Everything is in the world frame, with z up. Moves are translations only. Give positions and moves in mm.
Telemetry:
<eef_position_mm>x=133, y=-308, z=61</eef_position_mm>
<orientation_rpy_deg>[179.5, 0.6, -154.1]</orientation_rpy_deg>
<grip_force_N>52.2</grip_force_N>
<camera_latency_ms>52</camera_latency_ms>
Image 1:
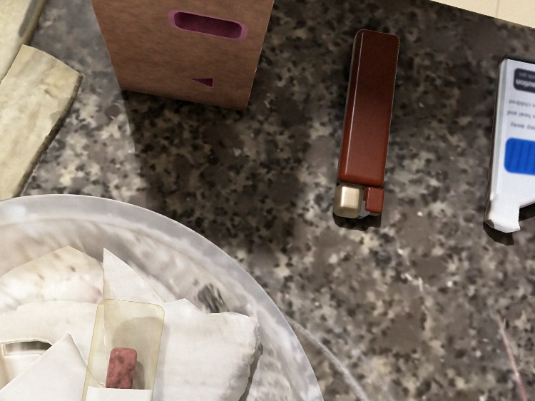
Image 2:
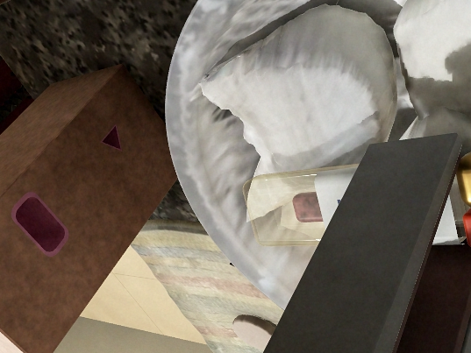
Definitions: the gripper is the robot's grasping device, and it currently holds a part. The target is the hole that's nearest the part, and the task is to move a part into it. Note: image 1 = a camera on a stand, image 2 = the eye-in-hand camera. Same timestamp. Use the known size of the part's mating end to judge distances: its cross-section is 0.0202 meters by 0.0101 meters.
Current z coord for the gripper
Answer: 61
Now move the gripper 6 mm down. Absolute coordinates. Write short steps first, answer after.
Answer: Now at x=133, y=-308, z=61
Move by x=0, y=0, z=-6
x: 133 + 0 = 133
y: -308 + 0 = -308
z: 61 - 6 = 55
=> x=133, y=-308, z=55
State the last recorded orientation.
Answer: [179.5, 0.6, -154.1]
